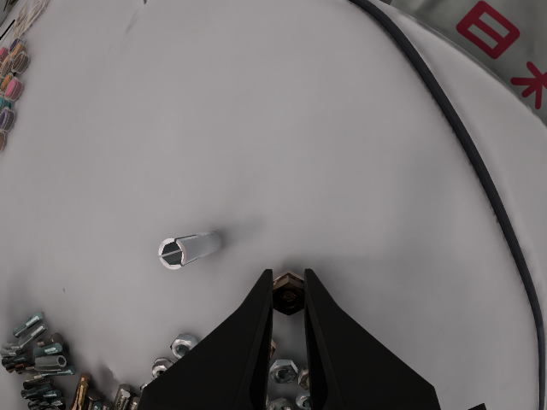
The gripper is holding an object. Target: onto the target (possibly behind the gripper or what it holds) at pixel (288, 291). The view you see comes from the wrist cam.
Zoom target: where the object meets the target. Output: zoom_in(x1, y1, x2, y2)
zoom_in(240, 240, 340, 340)
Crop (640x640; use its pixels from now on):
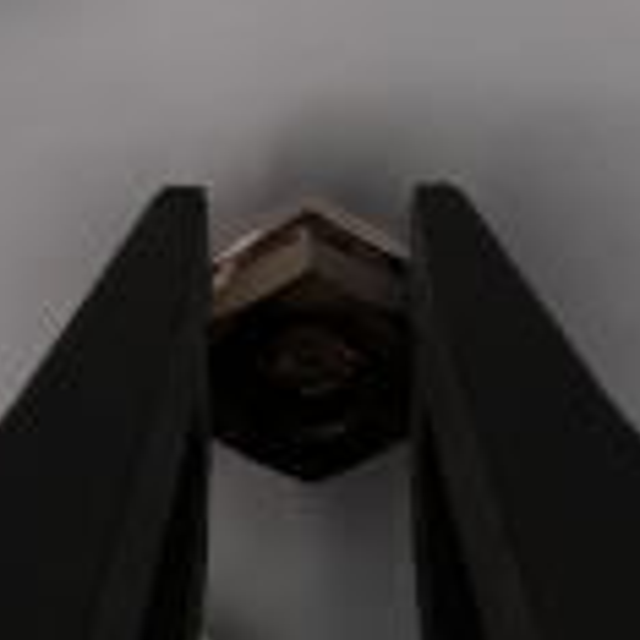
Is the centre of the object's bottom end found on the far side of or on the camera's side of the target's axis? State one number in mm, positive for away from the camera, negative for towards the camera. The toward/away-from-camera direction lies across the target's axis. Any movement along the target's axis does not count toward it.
0.4
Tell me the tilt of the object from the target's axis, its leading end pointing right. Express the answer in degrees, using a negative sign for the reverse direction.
1
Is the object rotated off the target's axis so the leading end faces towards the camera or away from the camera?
towards
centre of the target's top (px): (310, 330)
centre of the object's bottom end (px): (309, 341)
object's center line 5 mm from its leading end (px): (310, 371)
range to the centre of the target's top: 12.0 cm
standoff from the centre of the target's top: 1.3 mm
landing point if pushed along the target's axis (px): (309, 336)
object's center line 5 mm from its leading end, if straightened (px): (310, 363)
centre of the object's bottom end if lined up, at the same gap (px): (310, 336)
